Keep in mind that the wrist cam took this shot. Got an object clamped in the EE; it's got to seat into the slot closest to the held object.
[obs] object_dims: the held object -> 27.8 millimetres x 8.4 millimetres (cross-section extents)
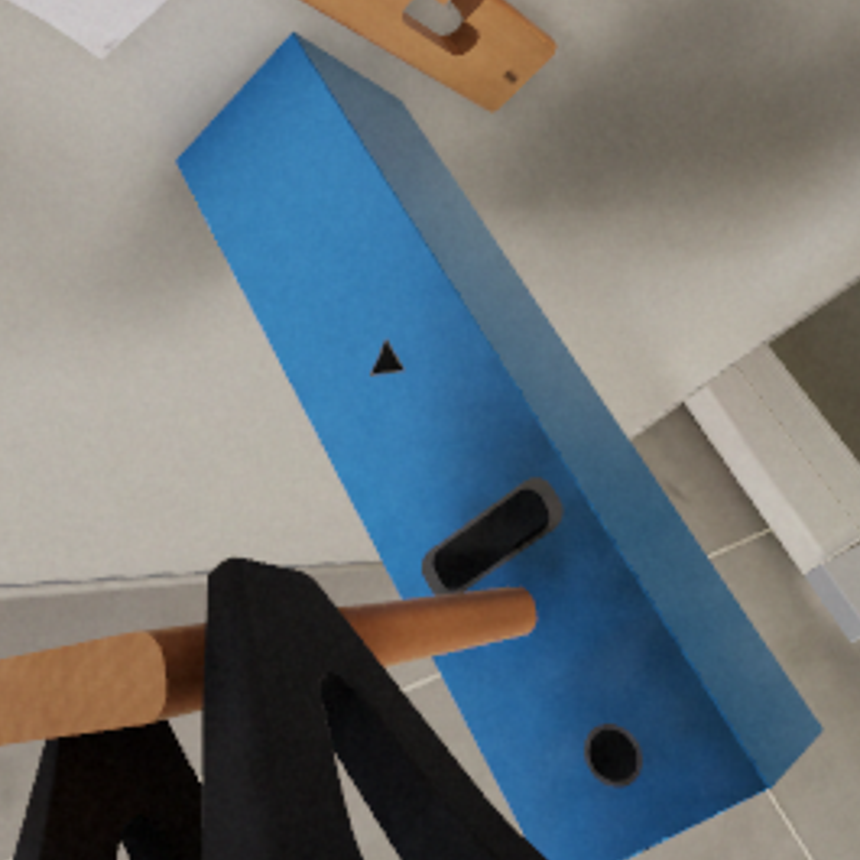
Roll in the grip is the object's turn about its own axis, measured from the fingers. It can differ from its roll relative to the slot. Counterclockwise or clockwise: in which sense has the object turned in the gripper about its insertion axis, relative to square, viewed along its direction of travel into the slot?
Clockwise
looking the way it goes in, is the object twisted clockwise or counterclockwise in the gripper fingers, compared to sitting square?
clockwise
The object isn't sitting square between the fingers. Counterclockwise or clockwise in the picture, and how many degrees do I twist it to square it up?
Counterclockwise, 19°
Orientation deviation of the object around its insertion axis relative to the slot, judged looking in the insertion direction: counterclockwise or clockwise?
clockwise
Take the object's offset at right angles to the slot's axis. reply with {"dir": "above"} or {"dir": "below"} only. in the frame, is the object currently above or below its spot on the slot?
{"dir": "below"}
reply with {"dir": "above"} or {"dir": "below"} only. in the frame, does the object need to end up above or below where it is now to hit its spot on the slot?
{"dir": "above"}
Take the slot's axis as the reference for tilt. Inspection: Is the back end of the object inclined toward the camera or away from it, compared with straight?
The back end is inclined 3° toward the camera.
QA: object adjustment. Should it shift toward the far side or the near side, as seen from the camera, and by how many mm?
Far side, 3.5 mm
